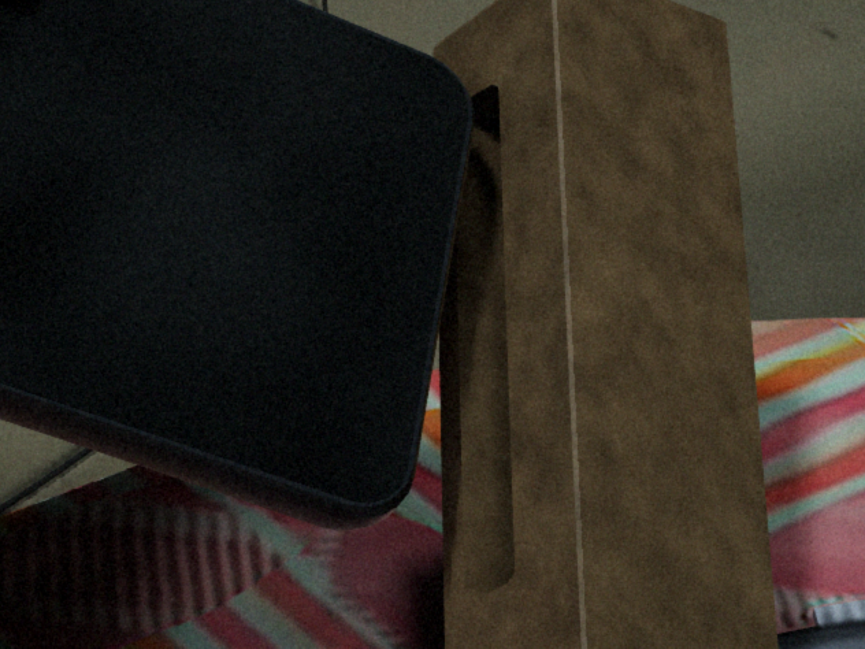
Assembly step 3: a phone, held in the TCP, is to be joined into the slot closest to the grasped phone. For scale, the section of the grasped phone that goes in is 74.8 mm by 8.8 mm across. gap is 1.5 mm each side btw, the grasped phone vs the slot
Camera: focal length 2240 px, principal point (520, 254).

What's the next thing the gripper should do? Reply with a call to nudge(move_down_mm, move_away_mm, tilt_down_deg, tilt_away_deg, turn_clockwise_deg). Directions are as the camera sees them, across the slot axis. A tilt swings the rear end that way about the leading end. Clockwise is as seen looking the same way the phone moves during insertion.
nudge(2.4, 1.5, 6, -13, 0)
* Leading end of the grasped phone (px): (438, 302)
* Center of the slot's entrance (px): (482, 330)
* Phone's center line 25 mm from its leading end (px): (277, 241)
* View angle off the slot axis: 57 degrees
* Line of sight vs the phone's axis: 71 degrees
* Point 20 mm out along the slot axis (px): (365, 300)
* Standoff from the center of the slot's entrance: 9.2 mm
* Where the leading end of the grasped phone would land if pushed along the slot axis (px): (491, 316)
